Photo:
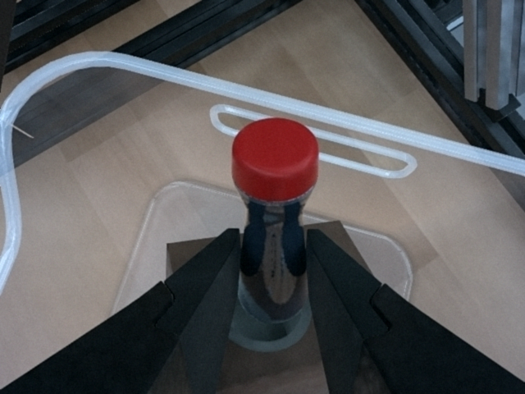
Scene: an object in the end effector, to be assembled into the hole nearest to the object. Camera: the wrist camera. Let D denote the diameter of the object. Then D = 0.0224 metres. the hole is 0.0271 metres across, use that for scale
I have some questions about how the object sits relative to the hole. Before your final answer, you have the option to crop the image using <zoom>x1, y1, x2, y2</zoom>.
<zoom>190, 40, 500, 350</zoom>
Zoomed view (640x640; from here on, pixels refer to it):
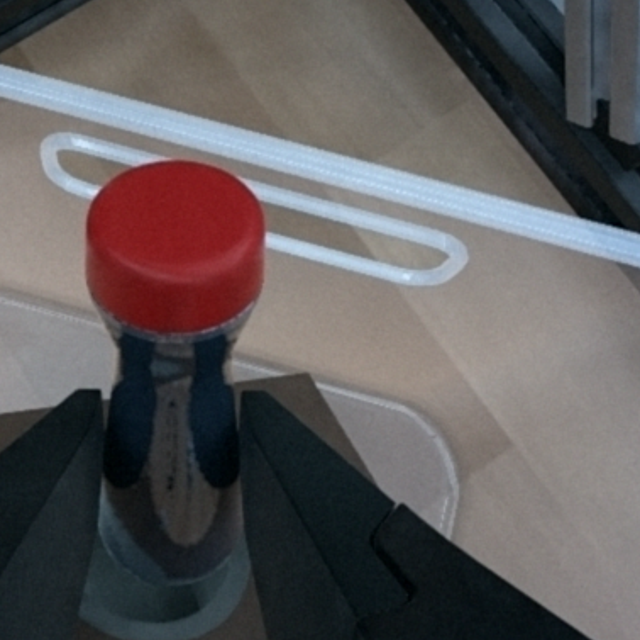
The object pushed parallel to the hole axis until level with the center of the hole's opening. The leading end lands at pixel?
[161, 543]
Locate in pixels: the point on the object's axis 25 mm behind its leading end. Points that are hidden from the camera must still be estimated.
[171, 428]
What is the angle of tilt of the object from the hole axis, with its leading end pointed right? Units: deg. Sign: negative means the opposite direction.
8
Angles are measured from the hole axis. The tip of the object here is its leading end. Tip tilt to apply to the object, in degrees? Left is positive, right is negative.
+8°
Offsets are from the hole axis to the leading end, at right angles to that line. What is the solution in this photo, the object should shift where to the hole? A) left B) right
A
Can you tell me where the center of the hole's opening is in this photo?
[147, 543]
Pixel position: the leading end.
[170, 518]
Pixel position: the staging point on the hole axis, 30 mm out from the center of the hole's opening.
[185, 421]
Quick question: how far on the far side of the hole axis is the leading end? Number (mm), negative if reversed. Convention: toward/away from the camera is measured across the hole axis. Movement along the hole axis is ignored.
0.9
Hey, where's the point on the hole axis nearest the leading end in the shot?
[155, 518]
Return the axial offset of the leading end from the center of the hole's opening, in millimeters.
7.0
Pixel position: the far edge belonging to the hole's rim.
[168, 479]
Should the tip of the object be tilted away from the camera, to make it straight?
No
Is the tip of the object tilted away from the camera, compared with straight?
Yes
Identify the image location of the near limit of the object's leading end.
[151, 585]
